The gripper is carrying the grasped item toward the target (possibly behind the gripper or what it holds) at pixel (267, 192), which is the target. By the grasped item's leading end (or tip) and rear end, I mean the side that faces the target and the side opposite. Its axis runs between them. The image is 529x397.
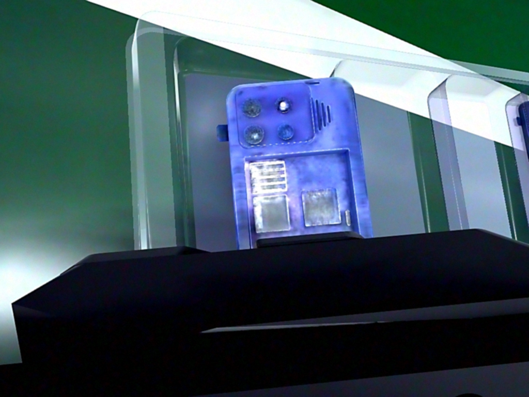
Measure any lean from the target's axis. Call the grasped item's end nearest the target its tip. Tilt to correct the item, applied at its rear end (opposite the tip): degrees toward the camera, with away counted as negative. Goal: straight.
-21°
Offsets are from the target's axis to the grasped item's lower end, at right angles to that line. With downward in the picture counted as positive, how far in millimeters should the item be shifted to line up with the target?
-21.6 mm
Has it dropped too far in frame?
Yes
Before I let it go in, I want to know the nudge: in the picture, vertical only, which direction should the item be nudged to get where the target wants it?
Up
